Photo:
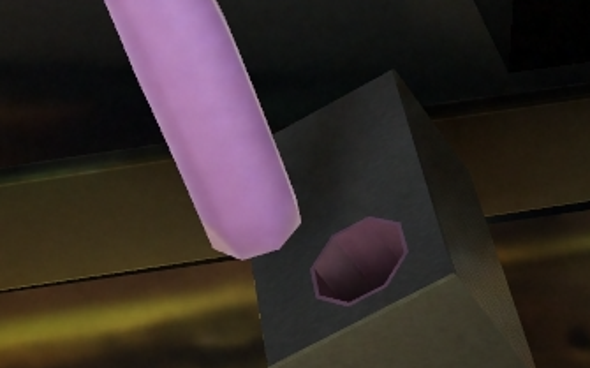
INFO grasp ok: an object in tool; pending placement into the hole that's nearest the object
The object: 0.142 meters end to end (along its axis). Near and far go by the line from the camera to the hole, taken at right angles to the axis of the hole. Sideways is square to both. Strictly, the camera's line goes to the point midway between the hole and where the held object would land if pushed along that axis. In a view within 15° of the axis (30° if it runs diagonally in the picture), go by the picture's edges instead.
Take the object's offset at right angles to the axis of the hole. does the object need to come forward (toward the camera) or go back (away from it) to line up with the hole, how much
forward, 4.6 mm
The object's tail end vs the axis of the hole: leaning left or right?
Right
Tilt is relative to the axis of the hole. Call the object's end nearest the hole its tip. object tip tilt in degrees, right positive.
-13
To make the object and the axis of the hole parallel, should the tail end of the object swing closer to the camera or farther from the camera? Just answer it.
Farther
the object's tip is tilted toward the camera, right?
no
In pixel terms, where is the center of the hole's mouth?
(358, 260)
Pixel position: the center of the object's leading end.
(254, 222)
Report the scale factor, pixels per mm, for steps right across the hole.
7.6
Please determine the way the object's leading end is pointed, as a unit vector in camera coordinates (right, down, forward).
[0.31, 0.76, 0.57]
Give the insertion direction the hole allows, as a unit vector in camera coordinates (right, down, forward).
[0.55, 0.70, 0.46]
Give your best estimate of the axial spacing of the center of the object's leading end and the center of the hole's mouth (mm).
12.1 mm
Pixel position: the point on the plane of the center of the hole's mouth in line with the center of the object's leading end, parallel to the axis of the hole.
(301, 278)
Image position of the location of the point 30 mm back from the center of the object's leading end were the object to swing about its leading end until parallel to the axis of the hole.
(128, 70)
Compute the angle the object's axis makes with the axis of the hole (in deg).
15 deg
